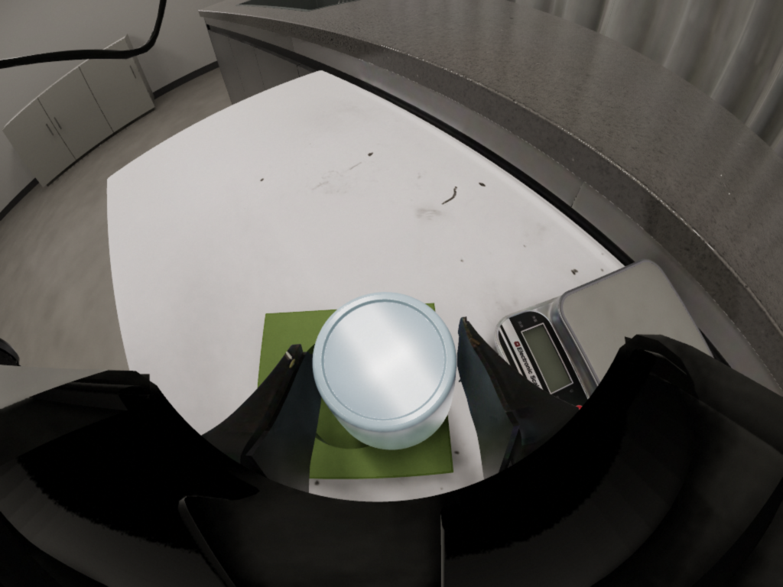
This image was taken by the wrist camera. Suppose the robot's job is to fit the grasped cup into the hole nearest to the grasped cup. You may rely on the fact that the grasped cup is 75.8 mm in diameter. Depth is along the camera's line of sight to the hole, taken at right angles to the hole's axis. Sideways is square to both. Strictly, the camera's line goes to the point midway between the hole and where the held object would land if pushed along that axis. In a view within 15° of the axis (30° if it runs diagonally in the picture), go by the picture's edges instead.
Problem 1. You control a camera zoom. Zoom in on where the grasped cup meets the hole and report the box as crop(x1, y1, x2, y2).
crop(280, 190, 640, 550)
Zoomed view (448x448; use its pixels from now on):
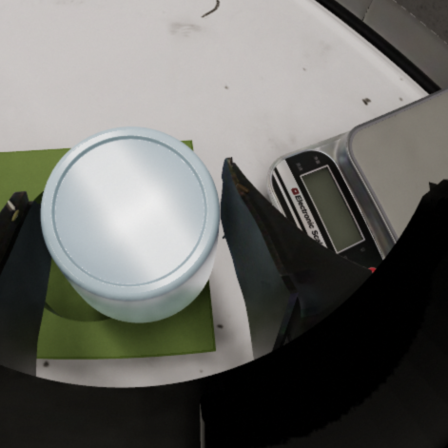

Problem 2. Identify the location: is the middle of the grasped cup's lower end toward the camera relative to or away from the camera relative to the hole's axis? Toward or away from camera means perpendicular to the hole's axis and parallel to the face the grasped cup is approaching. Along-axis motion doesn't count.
toward

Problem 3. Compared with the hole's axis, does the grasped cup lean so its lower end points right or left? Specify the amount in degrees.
right, 2°

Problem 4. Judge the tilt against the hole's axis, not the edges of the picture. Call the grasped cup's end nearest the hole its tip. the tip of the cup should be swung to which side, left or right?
left

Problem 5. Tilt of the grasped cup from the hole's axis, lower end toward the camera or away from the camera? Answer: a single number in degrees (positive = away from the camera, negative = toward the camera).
7
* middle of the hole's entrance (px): (88, 244)
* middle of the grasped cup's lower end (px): (138, 245)
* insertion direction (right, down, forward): [0.04, 0.51, 0.86]
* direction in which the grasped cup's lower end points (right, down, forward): [0.04, 0.41, 0.91]
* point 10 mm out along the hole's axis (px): (85, 239)
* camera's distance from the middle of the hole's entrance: 22.2 cm
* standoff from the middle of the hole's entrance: 12.7 mm
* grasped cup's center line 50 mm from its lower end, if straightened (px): (133, 211)
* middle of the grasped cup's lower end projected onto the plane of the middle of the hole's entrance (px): (139, 251)
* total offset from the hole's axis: 27.2 mm
